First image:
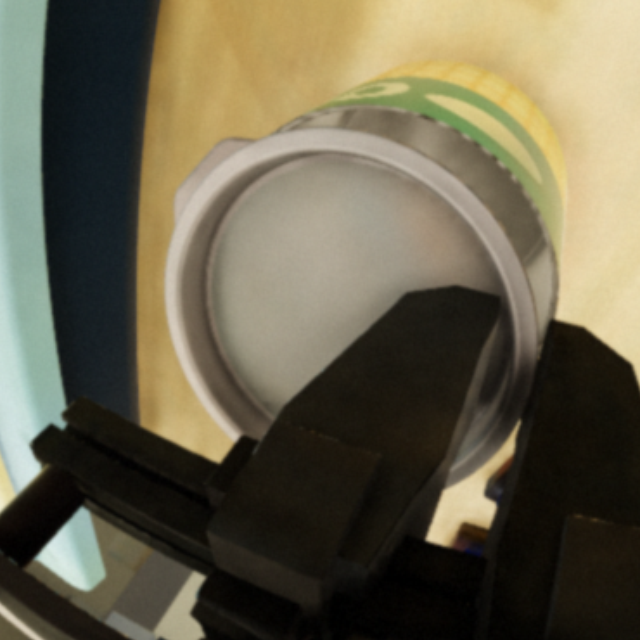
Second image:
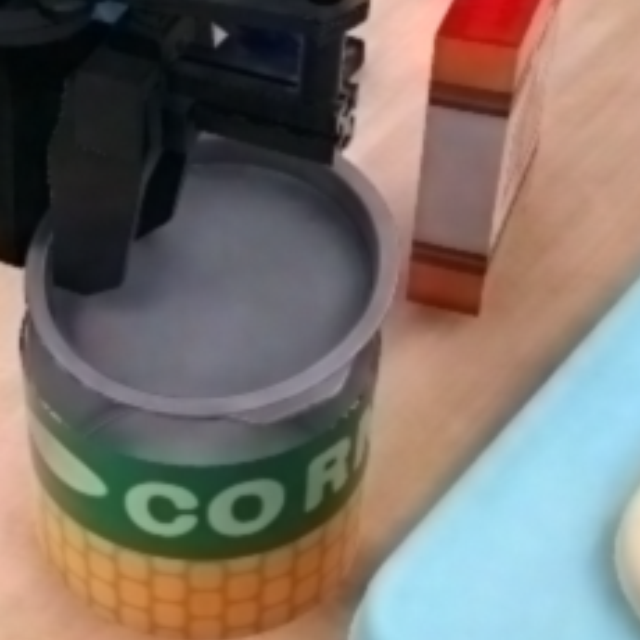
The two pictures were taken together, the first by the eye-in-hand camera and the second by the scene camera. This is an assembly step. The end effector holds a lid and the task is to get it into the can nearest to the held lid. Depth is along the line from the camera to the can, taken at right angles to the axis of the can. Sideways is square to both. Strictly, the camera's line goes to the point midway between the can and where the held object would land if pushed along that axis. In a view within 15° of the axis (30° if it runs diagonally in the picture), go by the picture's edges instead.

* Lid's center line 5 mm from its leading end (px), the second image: (207, 272)
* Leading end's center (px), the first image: (348, 319)
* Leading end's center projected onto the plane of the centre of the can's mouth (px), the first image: (371, 284)
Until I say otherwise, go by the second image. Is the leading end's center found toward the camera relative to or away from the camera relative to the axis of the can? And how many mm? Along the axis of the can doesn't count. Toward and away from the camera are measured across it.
Away, 1.3 mm
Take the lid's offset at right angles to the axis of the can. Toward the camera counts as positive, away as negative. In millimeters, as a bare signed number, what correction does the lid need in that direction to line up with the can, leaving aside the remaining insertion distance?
1.3
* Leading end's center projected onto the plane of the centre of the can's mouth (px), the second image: (208, 336)
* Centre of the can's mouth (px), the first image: (379, 277)
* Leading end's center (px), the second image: (208, 289)
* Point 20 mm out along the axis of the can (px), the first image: (339, 338)
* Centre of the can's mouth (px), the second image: (196, 341)
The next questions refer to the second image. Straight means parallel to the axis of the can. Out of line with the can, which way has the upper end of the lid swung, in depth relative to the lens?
Toward the lens
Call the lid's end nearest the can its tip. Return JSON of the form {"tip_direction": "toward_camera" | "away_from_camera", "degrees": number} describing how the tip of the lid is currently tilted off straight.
{"tip_direction": "away_from_camera", "degrees": 10}
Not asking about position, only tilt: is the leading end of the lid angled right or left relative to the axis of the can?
Right
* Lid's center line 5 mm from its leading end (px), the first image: (337, 330)
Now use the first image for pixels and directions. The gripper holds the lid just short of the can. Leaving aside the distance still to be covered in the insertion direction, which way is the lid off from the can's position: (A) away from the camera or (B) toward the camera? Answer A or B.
A
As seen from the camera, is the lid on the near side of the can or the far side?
far
